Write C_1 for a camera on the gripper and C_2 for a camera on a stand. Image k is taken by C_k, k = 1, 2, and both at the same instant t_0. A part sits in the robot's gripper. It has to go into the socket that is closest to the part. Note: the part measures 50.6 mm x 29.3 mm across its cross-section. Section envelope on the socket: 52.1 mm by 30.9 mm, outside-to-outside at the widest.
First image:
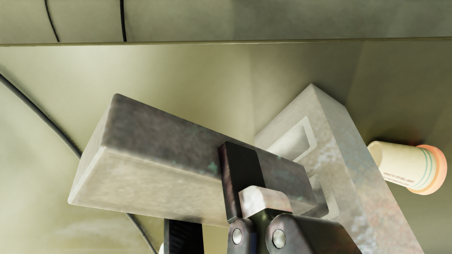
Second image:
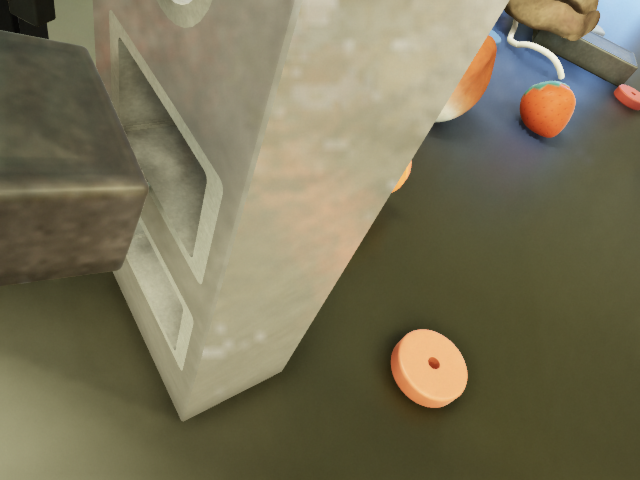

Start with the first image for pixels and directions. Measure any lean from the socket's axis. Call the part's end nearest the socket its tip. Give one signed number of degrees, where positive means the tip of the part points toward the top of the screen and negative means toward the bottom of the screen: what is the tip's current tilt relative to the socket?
7
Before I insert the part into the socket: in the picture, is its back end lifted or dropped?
Dropped
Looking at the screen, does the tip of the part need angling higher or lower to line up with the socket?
Lower
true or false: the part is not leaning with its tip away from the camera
false
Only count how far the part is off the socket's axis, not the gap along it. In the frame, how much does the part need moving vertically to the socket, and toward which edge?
2.1 mm, toward the bottom edge
